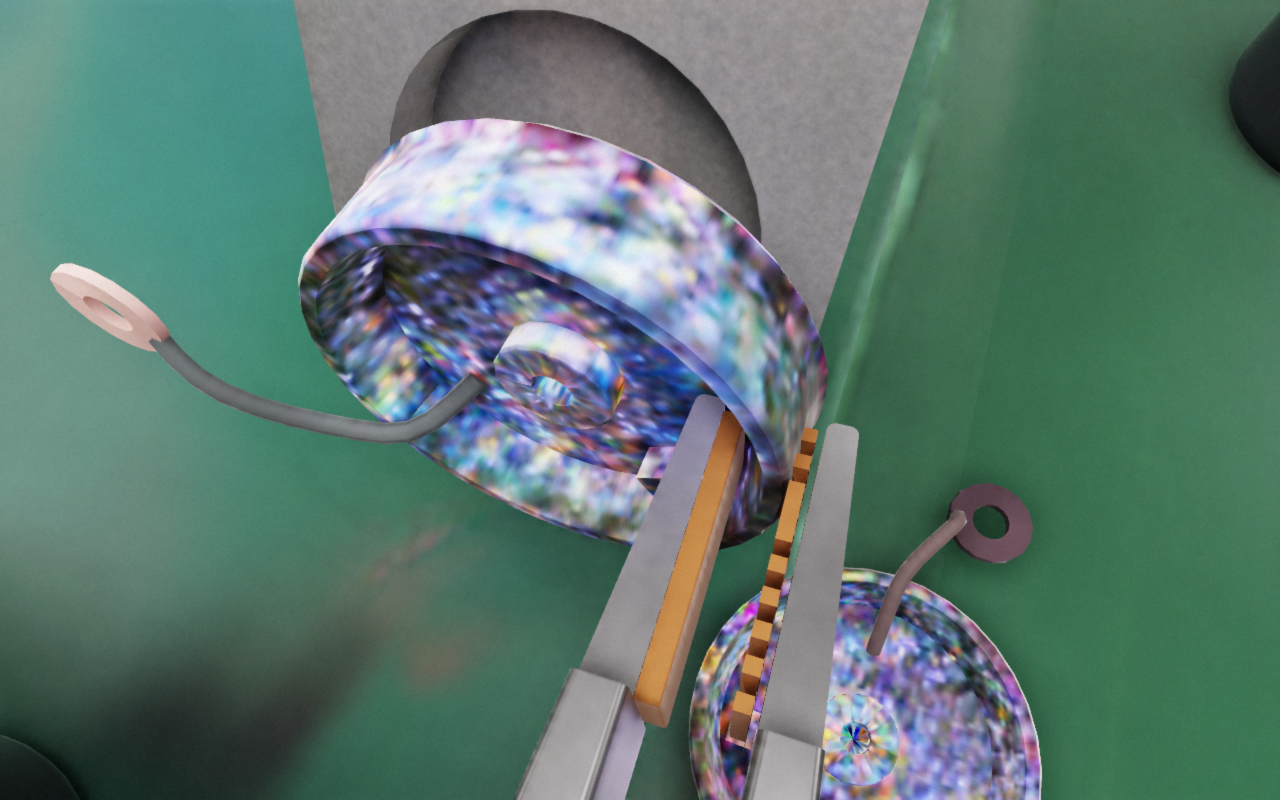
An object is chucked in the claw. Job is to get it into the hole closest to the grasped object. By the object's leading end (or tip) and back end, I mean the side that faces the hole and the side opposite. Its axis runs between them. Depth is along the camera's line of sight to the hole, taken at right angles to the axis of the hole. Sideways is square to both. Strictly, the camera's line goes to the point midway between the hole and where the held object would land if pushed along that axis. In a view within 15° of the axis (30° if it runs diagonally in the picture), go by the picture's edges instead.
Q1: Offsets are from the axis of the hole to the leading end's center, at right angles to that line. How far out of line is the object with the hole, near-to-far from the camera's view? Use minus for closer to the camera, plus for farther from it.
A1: -17 mm
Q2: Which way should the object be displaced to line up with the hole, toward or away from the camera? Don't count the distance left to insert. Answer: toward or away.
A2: away
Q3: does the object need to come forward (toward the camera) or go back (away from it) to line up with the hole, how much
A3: back, 17 mm
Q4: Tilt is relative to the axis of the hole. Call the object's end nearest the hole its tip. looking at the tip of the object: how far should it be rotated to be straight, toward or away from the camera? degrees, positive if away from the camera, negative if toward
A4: +14°
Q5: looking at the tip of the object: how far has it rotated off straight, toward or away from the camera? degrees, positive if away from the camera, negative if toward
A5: -14°
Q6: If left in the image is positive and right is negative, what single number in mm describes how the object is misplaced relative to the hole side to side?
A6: -13 mm
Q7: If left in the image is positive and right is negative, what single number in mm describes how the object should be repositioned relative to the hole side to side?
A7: +13 mm
